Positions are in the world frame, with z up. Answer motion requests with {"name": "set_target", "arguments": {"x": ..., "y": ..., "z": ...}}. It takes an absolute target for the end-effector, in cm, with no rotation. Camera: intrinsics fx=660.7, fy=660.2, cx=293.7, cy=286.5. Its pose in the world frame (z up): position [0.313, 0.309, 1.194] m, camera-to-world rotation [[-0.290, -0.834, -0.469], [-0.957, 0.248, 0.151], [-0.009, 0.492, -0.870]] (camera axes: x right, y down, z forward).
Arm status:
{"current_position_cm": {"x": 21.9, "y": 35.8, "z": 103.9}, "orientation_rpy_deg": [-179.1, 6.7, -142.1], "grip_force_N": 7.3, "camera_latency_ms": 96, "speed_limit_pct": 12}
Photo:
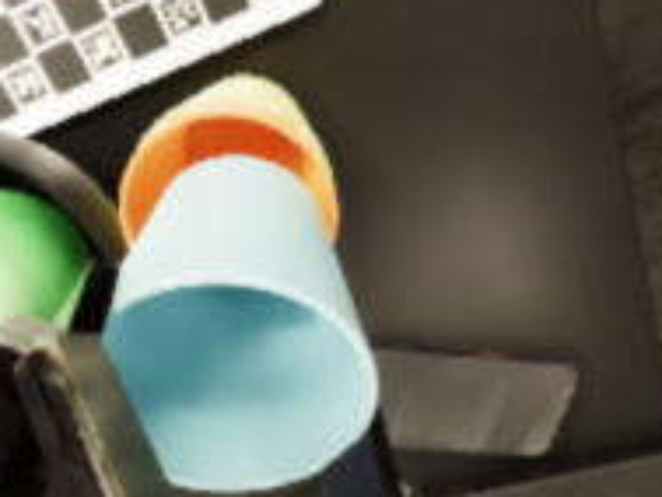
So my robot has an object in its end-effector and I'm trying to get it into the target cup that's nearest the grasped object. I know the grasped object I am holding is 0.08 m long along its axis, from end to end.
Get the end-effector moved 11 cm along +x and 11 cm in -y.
{"name": "set_target", "arguments": {"x": 32.9, "y": 24.8, "z": 103.9}}
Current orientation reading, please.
[-179.1, 6.7, -142.1]
